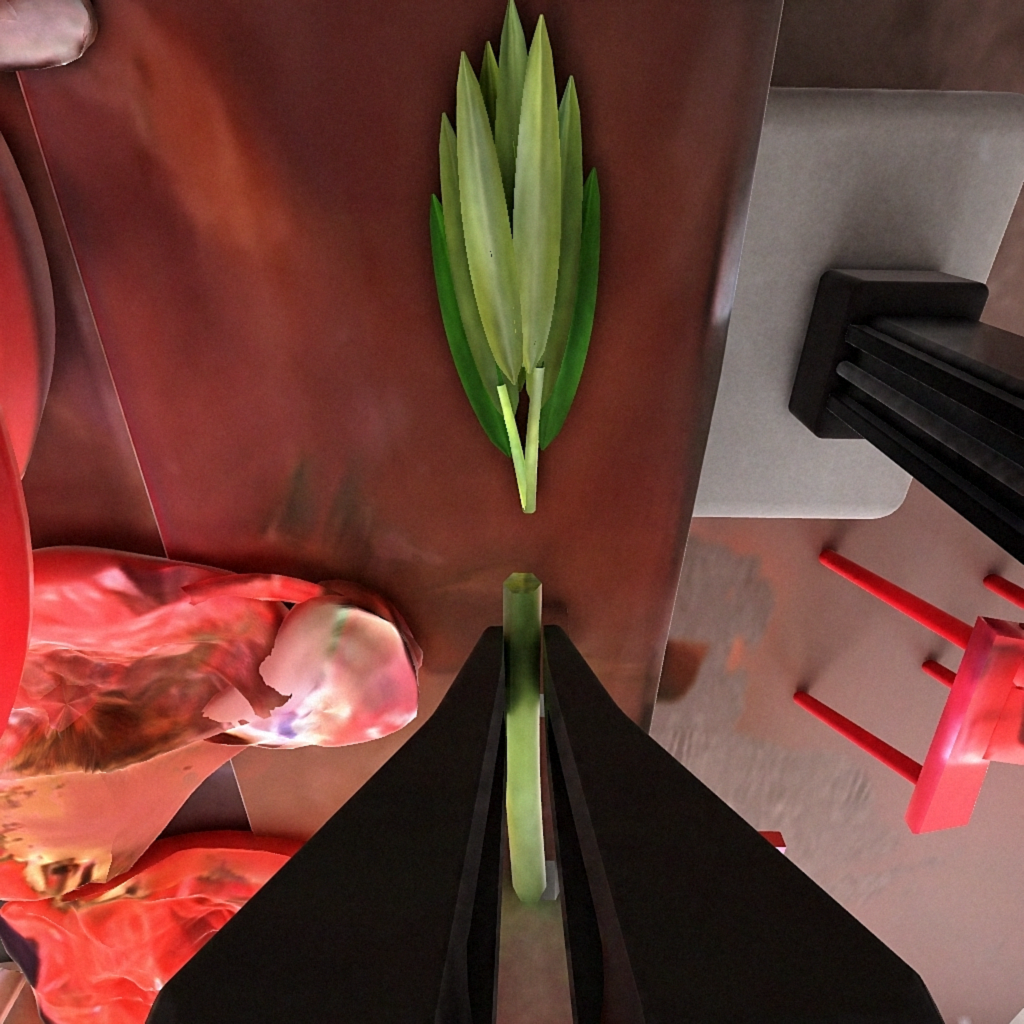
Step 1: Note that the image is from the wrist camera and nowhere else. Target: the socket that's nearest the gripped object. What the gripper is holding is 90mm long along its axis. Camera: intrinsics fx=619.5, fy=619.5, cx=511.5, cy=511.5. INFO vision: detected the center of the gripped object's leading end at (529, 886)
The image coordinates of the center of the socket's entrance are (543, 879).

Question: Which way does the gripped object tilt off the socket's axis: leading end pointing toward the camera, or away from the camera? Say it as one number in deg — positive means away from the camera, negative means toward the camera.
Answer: +1
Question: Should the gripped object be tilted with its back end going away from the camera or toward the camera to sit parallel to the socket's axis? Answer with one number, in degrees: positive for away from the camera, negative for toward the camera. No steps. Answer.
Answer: +1
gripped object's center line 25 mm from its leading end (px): (527, 822)
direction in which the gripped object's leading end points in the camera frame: [0.03, 0.86, 0.51]
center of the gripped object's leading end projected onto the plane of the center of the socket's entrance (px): (529, 886)
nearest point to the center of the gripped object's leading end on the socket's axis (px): (543, 879)
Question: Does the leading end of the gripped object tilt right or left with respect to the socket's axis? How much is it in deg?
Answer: 0°
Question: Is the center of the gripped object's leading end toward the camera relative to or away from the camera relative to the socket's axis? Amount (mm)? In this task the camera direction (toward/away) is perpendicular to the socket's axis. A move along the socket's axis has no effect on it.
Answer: 2 mm toward
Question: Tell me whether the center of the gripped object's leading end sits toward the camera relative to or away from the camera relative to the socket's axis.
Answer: toward
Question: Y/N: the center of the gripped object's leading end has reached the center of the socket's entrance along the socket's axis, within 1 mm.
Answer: yes
